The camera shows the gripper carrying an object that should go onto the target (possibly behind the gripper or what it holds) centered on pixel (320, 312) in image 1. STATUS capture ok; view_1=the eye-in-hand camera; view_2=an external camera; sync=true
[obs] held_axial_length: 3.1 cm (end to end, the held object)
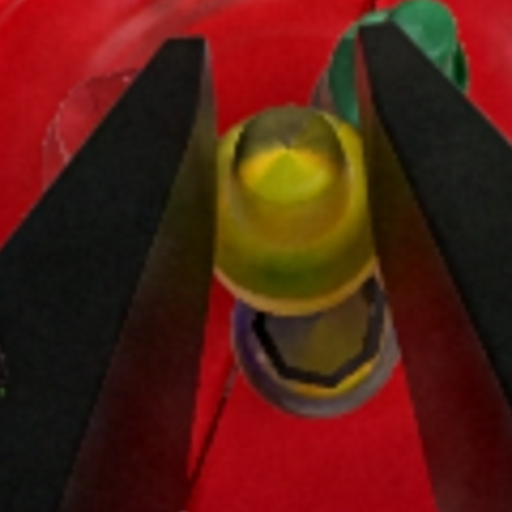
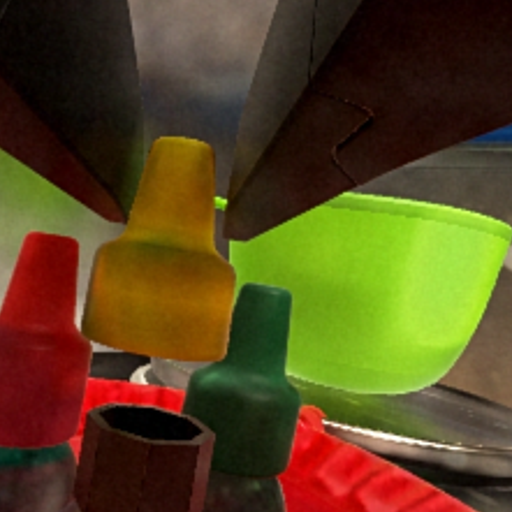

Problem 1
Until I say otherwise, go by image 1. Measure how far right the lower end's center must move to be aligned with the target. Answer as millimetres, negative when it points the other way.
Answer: +3
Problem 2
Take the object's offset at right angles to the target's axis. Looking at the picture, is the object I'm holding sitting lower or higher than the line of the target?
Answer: higher
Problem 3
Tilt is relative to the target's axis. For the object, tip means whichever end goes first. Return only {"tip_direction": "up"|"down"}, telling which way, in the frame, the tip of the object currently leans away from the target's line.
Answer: {"tip_direction": "down"}
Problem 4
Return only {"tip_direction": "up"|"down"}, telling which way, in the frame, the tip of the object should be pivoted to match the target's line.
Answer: {"tip_direction": "up"}
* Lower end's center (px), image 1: x=295, y=222
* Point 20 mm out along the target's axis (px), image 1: x=324, y=298
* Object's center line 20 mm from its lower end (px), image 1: x=291, y=182
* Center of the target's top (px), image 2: x=151, y=421
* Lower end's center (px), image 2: x=151, y=348
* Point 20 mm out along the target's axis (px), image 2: x=177, y=268
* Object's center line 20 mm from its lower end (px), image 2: x=173, y=212
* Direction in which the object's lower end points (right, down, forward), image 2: [-0.16, 0.99, -0.04]
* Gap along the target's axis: 8 mm
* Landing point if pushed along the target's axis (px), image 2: x=142, y=400
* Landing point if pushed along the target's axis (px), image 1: x=295, y=232
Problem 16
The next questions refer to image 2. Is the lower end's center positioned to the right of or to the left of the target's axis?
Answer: Left
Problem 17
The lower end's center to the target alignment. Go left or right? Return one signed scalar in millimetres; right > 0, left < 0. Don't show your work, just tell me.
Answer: +2
